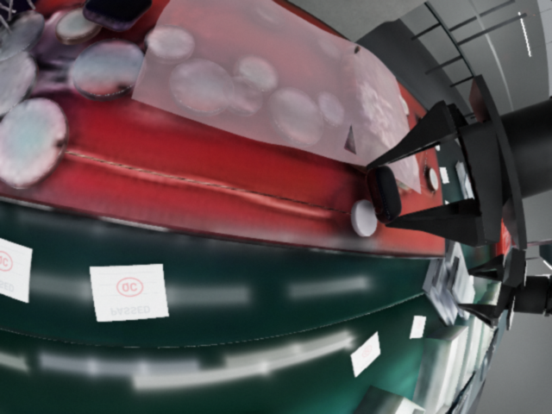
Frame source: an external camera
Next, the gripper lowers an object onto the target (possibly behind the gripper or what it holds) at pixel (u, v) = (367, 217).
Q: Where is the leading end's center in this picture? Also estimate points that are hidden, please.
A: [378, 195]
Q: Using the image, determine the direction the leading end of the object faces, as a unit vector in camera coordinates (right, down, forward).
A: [-0.63, 0.18, 0.76]
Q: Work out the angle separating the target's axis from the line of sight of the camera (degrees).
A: 54
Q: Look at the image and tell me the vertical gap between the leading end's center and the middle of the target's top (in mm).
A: 10.8
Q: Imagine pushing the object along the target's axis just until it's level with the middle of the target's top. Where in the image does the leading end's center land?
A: [368, 197]
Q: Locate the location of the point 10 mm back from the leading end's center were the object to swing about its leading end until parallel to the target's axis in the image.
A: [388, 192]
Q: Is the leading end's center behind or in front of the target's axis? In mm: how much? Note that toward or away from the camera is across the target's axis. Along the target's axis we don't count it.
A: 6.2 mm behind
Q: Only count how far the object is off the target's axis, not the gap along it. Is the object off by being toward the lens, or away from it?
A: Away from the lens, 6.2 mm.
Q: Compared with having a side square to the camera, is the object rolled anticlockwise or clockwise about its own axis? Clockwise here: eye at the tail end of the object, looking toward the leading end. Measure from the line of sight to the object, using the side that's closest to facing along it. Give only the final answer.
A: Anticlockwise
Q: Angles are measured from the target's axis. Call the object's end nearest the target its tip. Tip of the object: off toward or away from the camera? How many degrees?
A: Toward, 7°
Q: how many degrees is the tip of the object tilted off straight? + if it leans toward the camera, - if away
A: +7°
